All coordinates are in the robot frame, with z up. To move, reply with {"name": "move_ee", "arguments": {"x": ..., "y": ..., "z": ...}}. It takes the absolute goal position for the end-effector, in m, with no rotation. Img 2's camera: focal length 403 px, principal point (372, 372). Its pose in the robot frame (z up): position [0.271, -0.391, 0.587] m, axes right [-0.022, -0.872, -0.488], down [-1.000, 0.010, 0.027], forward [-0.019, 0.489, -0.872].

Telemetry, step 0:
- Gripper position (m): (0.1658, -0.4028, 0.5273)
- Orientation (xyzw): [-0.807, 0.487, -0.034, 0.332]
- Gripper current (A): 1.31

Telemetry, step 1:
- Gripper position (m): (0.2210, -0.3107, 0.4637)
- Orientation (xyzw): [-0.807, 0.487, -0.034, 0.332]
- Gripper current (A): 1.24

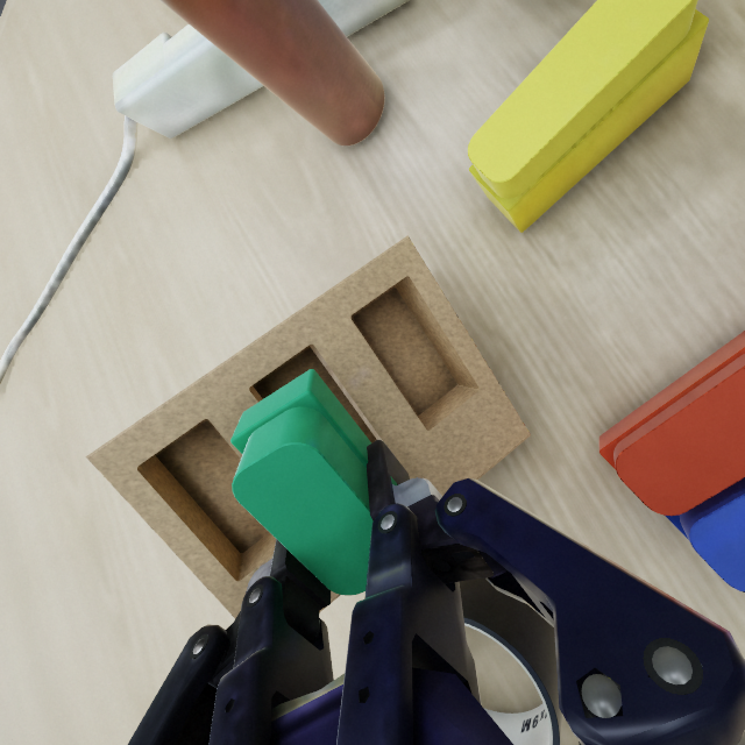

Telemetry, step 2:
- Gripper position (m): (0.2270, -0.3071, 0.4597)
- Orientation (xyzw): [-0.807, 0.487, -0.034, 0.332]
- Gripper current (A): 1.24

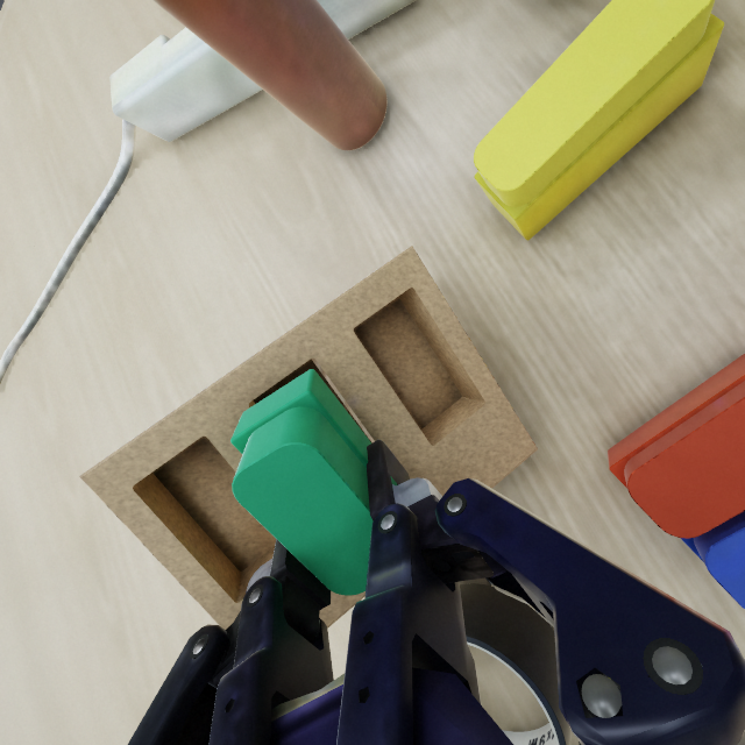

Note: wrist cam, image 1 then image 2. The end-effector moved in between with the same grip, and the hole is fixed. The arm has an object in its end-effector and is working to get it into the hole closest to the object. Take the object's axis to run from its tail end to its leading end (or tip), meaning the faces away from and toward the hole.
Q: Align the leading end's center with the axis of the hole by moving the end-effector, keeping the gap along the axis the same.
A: {"name": "move_ee", "arguments": {"x": 0.2272, "y": -0.3083, "z": 0.4586}}

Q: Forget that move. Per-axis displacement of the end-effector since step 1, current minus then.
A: (0.0060, 0.0036, -0.0040)
